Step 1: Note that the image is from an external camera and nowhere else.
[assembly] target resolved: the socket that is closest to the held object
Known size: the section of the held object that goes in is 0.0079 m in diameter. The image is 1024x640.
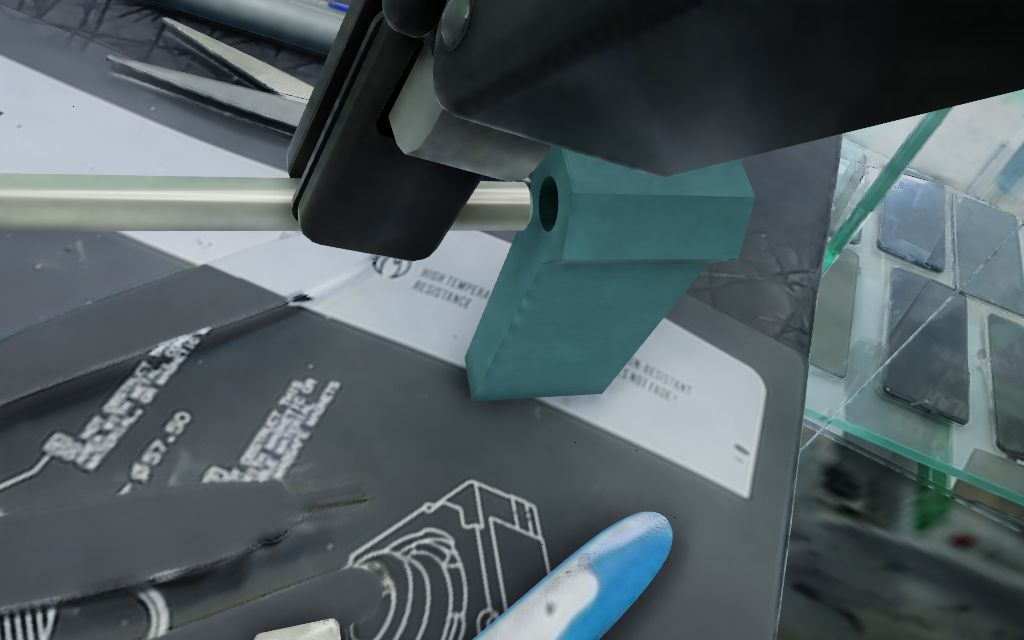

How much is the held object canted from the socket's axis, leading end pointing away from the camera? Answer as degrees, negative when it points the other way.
0
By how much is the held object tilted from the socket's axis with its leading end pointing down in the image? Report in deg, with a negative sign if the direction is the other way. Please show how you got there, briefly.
Leading end at (526, 206)
50 mm back along its center line: (203, 203)
If it were straight, that would be at (203, 200)
The difference has a component of 3.0 px down in the image
At about 6.91 px/mm, that's 3.0 / 6.91 = 0.4 mm
Its back end leans asin(0.4 / 50) = 0° that way
=> 0
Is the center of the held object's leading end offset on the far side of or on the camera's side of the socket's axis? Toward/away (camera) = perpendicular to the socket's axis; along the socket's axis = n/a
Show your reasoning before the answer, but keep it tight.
Leading end at (526, 206), socket at (548, 203)
Gap along the axis ≈ 5.1 mm
Pushed straight in, it lands at (555, 206)
Its miss has a component of 7.7 px towards the camera
Scale that way ≈ 2.11 px/mm
Offset = 7.7 / 2.11 = 3.6 mm
=> camera's side
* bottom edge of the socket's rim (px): (547, 231)
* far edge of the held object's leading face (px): (519, 206)
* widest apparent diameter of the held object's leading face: 48 px
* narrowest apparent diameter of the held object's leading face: 15 px
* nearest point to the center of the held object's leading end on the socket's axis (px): (519, 203)
